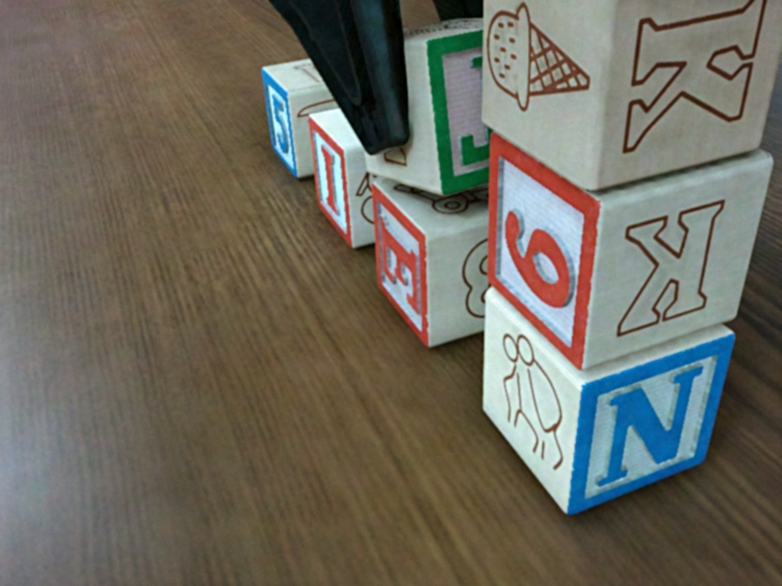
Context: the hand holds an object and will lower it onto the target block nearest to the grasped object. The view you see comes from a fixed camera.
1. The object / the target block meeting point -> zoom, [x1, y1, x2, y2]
[240, 0, 600, 360]
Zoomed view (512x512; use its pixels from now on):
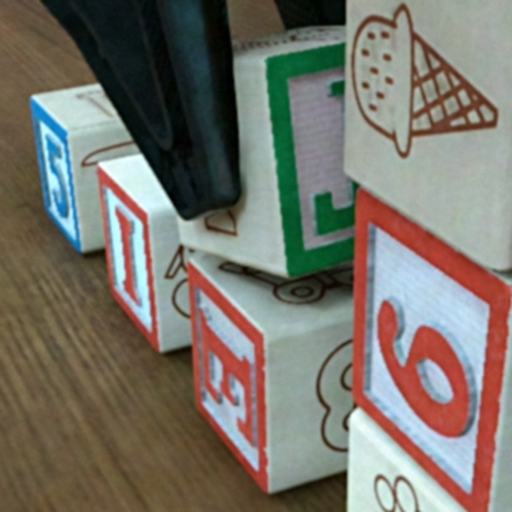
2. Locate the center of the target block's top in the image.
(308,270)
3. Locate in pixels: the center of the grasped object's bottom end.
(310,241)
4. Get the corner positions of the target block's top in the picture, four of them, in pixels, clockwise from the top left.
(183,255), (347,218), (444,287), (262,334)
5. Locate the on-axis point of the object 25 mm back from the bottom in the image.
(294,73)
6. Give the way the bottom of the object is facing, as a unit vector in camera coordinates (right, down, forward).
[0.13, 0.91, 0.39]
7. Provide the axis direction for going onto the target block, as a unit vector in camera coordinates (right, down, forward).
[0.05, 0.83, 0.55]
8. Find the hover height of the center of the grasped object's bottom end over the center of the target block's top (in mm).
5 mm
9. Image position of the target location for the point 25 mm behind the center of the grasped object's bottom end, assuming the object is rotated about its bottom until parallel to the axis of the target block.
(310,78)
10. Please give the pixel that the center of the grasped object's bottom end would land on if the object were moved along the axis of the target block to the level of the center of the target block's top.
(310,272)
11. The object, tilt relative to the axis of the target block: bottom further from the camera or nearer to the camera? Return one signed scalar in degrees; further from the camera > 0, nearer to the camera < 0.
-10
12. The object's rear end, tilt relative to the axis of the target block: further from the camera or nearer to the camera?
Further
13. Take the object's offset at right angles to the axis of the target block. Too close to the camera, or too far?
Too close.
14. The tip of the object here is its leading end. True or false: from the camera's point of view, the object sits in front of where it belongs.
True
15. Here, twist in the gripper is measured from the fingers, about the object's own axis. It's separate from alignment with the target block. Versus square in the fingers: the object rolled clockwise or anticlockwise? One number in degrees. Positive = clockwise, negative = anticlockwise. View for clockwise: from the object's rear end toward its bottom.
-6
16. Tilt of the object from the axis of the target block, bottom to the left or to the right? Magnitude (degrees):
Right, 5°
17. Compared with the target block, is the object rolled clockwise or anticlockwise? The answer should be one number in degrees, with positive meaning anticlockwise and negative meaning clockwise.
9
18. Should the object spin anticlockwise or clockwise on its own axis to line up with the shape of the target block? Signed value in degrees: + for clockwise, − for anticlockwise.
9
